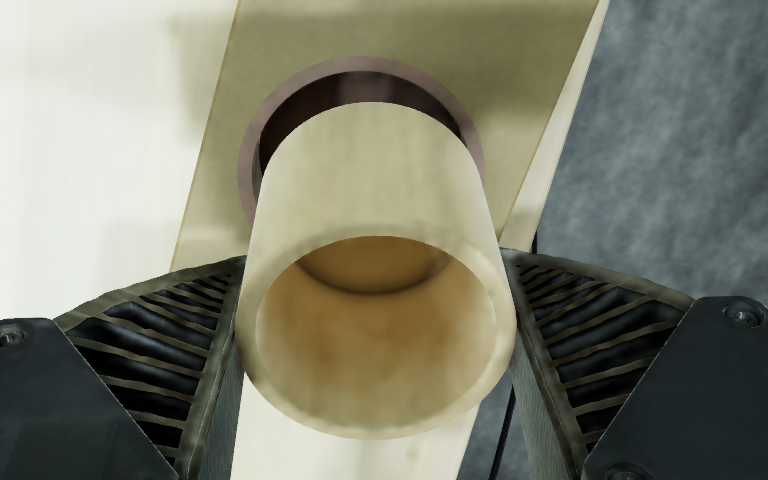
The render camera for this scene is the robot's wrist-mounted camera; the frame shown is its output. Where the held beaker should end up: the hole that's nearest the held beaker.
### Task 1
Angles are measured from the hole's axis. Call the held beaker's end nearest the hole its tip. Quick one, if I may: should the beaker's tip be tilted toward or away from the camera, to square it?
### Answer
Away
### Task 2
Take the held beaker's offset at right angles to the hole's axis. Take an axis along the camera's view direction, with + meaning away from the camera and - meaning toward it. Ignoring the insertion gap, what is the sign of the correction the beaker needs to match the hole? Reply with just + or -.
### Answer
-
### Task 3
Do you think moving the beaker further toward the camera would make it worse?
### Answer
No
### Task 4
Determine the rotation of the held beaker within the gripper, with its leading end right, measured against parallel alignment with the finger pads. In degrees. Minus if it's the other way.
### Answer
0
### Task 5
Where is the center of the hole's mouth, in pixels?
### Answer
(361, 179)
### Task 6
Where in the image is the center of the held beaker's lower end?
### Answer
(371, 204)
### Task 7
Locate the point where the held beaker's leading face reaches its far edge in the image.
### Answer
(375, 294)
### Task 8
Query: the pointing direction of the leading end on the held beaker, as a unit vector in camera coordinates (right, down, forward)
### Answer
[-0.03, -0.53, 0.85]
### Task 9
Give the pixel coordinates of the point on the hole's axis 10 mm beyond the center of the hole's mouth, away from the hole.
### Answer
(362, 192)
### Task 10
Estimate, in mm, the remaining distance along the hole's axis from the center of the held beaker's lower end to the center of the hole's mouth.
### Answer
8.7 mm
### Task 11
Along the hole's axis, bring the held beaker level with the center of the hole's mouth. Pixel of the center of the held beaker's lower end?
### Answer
(370, 192)
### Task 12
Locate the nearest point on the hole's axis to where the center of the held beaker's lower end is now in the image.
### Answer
(362, 191)
